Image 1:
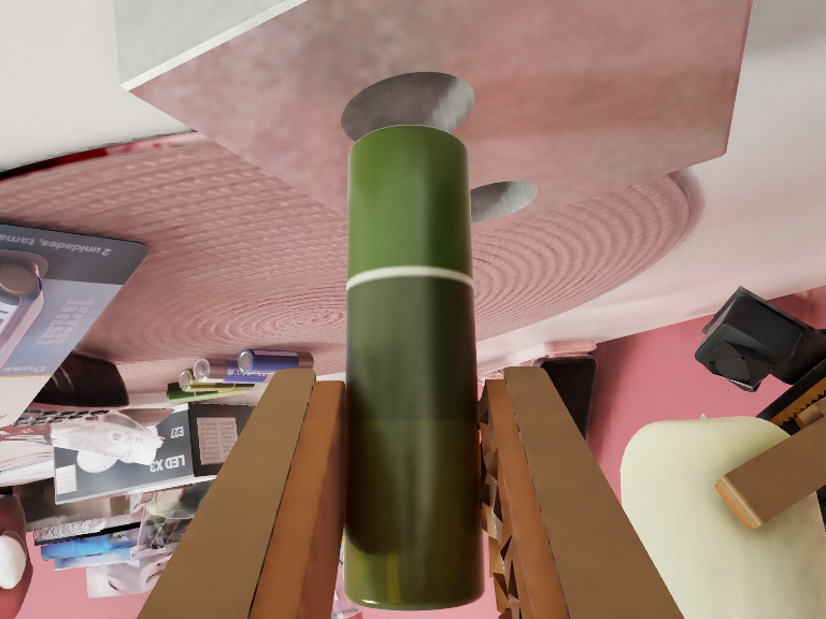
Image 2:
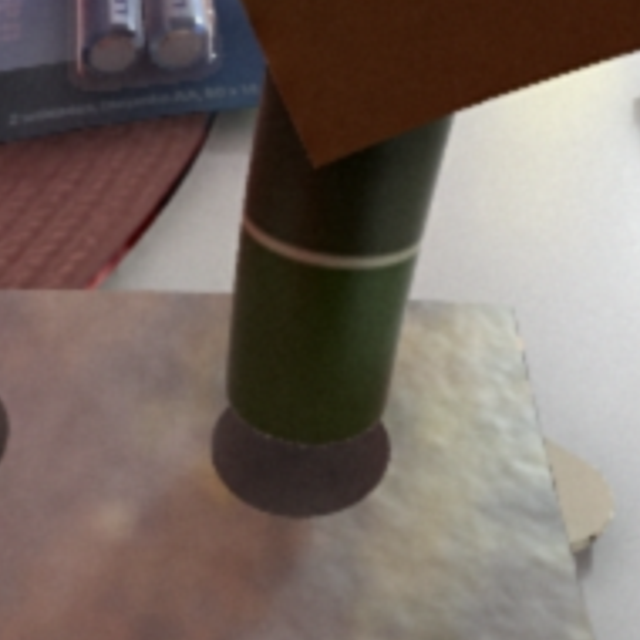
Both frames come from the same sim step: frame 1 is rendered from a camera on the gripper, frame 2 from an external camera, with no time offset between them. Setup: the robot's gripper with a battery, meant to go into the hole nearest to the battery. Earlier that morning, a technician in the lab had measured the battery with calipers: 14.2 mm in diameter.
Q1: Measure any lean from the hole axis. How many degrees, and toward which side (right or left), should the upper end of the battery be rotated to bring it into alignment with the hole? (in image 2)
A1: 3.6° to the left
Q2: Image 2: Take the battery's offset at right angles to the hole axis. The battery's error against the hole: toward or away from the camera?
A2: Away
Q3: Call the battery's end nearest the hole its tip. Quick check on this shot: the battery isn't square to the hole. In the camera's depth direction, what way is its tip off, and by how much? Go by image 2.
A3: Toward the camera, 8.7°
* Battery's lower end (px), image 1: [408, 142]
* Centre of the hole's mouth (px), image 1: [408, 114]
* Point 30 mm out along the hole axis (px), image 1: [456, 357]
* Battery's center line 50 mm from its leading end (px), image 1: [414, 596]
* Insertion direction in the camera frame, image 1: [-0.18, -0.96, 0.23]
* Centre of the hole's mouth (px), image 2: [300, 444]
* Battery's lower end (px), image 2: [303, 410]
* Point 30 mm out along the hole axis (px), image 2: [326, 141]
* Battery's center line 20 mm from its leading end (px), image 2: [338, 196]
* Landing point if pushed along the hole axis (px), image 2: [302, 439]
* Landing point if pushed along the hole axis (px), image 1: [403, 115]
